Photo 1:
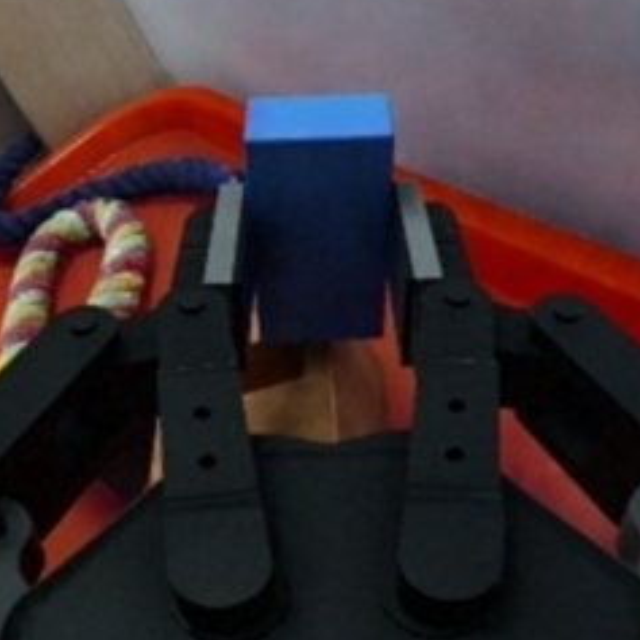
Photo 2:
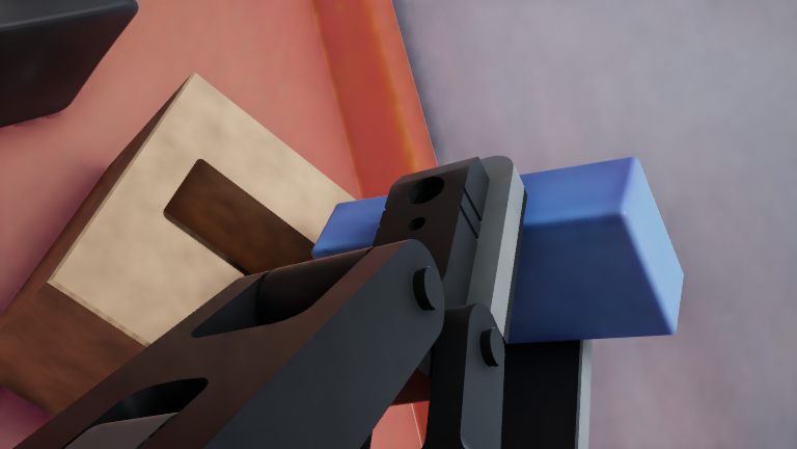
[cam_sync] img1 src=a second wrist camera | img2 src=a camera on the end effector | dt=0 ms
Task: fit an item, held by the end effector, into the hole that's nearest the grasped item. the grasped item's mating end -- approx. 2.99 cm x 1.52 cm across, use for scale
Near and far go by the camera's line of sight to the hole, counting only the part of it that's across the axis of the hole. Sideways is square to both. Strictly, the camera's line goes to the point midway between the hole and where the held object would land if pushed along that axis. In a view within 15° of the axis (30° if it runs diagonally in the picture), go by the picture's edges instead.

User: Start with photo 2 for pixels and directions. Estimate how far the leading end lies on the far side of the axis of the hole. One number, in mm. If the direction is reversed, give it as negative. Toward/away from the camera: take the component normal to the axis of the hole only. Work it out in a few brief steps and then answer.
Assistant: Photo 2: leading end at (357, 278), hole at (246, 232)
Photo 1: leading end at (321, 319), hole at (247, 368)
Let g be the gap along the axis, d the offset away from photo 2's camera, and s the offset downward in photo 2
s ≈ 20.2 mm
In photo 2 it looks 11.3 mm out along the axis: 0.65 g + 0.75 d - 0.07 s = 11.3
In photo 1 it looks 21.6 mm across the axis (right is positive): 0.79 d + 0.61 s = 21.6
Solving: g = 6.0 mm, d = 11.7 mm
=> 11.7
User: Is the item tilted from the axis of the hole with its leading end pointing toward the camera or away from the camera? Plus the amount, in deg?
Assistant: 7° toward
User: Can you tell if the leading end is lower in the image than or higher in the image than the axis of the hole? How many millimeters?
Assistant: 20.2 mm lower
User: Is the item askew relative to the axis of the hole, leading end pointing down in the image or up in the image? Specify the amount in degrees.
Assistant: 21° up
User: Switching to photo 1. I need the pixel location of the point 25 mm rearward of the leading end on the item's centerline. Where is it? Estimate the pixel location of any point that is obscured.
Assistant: (319, 245)
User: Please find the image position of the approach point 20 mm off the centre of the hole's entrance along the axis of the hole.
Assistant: (209, 318)
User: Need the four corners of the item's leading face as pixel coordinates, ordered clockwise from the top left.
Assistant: (261, 298), (380, 295), (385, 340), (259, 343)
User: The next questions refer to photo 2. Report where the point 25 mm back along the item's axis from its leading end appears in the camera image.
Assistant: (467, 264)
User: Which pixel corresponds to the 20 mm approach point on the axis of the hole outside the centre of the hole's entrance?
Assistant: (303, 187)
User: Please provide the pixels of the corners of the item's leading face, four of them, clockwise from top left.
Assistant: (334, 200), (400, 300), (378, 354), (307, 253)
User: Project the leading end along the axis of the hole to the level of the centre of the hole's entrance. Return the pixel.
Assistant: (340, 289)
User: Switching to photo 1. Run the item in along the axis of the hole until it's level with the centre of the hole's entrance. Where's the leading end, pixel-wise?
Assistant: (331, 334)
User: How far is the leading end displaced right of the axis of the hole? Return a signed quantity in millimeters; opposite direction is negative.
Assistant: 22.2
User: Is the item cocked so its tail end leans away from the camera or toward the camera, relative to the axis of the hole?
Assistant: Toward
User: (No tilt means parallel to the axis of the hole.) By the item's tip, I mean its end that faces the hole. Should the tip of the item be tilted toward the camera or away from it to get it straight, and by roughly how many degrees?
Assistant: Toward the camera, 12°
